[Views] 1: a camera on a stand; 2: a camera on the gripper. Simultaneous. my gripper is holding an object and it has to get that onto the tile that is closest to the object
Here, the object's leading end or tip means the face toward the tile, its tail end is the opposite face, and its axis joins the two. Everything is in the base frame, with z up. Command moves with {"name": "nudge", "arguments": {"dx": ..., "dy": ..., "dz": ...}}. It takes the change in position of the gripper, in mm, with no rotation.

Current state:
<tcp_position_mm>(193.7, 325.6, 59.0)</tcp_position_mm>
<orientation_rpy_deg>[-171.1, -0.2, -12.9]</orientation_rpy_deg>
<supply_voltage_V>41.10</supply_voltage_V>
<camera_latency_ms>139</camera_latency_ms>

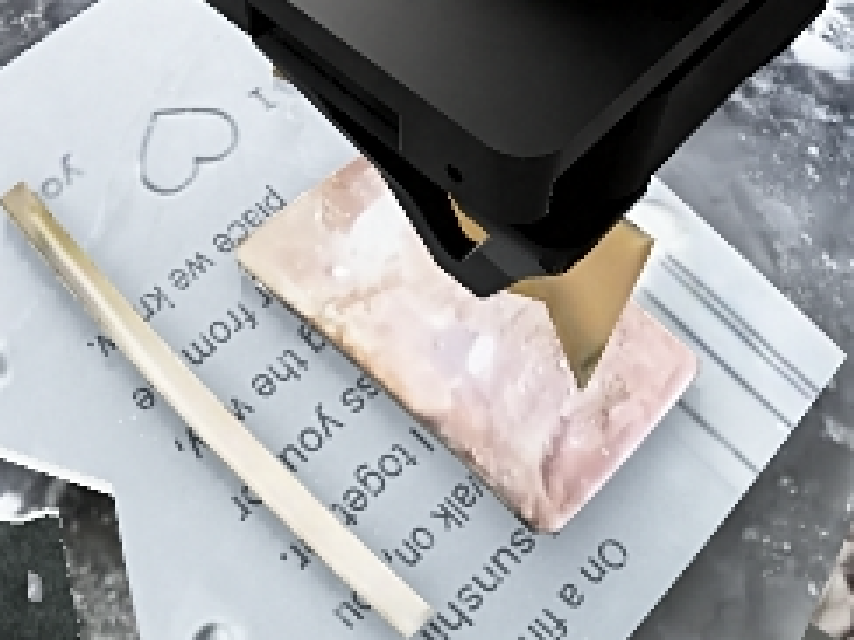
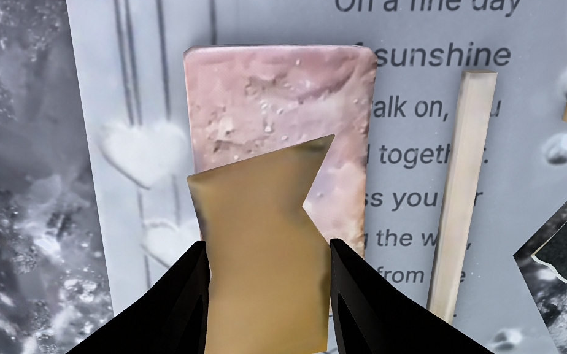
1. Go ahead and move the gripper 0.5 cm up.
{"name": "nudge", "arguments": {"dx": 0.0, "dy": 0.0, "dz": 5.0}}
